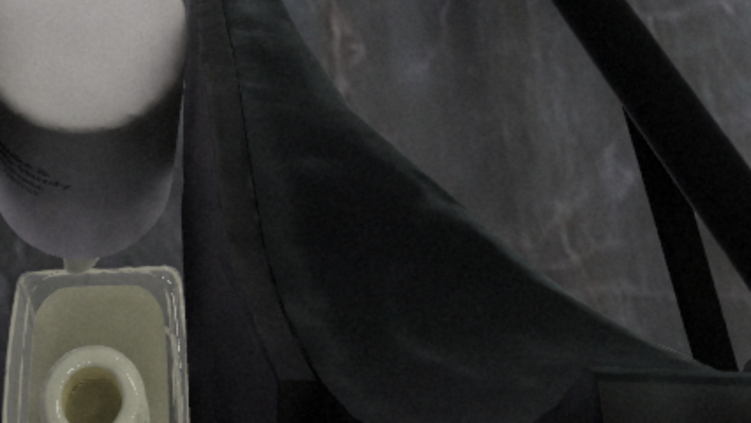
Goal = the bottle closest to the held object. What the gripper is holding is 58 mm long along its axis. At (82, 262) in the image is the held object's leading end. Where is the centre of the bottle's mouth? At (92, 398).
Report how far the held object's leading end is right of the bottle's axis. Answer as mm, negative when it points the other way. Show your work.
Leading end at (82, 262), bottle at (92, 398)
Gap along the axis ≈ 20.0 mm
Pushed straight in, it lands at (86, 309)
Its miss has a component of 8.0 px left
Scale that way ≈ 9.36 px/mm
Offset = 8.0 / 9.36 = 0.9 mm
=> -0.9

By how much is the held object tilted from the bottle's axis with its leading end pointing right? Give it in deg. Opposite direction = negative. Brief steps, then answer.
Leading end at (82, 262)
50 mm back along its center line: (81, 71)
If it were straight, that would be at (71, 92)
The difference has a component of 9.5 px right
At about 13.43 px/mm, that's 9.5 / 13.43 = 0.7 mm
Its tail end leans asin(0.7 / 50) = 1° that way, so its leading end points left
=> -1

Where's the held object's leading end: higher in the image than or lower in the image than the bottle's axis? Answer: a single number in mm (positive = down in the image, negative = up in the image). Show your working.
Leading end at (82, 262), bottle at (92, 398)
Gap along the axis ≈ 20.0 mm
Pushed straight in, it lands at (86, 309)
Its miss has a component of 88.6 px up in the image
Scale that way ≈ 9.4 px/mm
Offset = 88.6 / 9.4 = 9.4 mm
=> -9.4

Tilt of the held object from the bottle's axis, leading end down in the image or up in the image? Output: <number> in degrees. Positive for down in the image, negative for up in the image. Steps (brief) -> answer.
Leading end at (82, 262)
50 mm back along its center line: (81, 71)
If it were straight, that would be at (71, 92)
The difference has a component of 21.9 px up in the image
At about 12.68 px/mm, that's 21.9 / 12.68 = 1.7 mm
Its tail end leans asin(1.7 / 50) = 2° that way, so its leading end points down in the image
=> 2

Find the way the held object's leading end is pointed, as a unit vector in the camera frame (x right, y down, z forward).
[-0.04, 0.45, 0.89]

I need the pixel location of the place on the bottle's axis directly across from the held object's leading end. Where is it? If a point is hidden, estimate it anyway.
(89, 359)
